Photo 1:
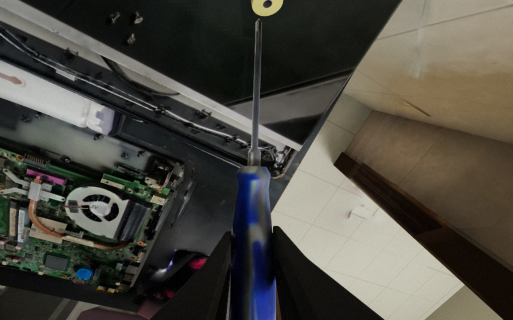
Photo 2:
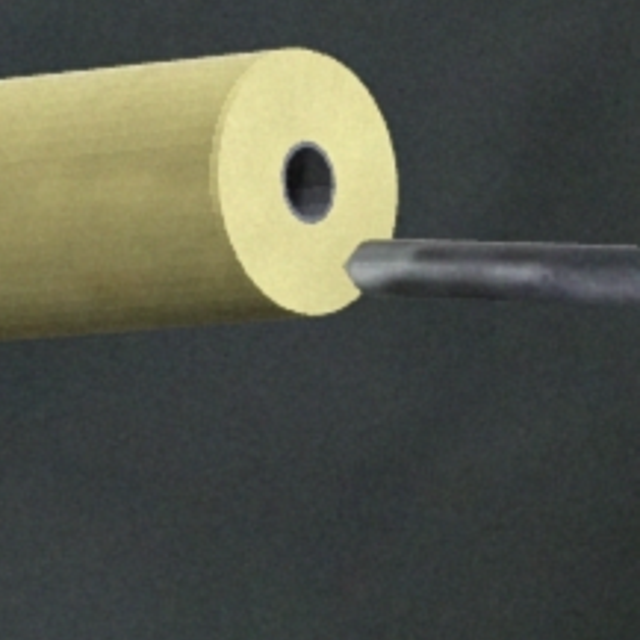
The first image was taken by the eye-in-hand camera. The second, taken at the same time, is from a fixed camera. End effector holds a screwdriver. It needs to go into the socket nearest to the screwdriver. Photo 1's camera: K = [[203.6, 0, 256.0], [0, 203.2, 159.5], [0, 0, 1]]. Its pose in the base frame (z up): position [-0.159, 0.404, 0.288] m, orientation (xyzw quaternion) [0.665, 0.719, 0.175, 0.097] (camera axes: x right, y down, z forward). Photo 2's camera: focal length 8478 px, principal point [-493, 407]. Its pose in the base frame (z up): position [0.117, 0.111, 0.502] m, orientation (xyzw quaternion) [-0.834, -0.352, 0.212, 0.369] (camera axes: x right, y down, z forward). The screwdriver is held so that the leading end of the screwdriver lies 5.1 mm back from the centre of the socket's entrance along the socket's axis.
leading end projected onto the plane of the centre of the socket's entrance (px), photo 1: [257, 10]
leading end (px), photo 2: [342, 267]
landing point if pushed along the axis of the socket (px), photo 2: [285, 271]
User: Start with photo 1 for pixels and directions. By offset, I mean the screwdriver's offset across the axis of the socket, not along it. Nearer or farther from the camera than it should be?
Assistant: farther
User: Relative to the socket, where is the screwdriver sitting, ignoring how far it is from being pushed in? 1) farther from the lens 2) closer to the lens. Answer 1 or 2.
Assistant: 1
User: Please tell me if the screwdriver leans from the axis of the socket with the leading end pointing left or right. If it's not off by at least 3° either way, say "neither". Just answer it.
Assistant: right
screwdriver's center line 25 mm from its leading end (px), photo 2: [596, 271]
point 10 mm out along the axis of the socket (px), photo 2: [422, 172]
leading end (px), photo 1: [258, 18]
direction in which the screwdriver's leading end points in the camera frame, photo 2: [-0.56, -0.02, 0.83]
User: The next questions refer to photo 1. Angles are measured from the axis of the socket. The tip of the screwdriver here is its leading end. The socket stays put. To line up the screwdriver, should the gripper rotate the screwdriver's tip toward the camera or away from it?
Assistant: Rotate the tip 3° toward the camera.
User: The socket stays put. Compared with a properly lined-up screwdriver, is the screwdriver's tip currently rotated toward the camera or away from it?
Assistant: The tip is rotated 3° away from the camera.
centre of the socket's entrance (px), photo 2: [308, 182]
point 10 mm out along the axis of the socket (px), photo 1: [270, 20]
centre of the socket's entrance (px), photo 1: [267, 4]
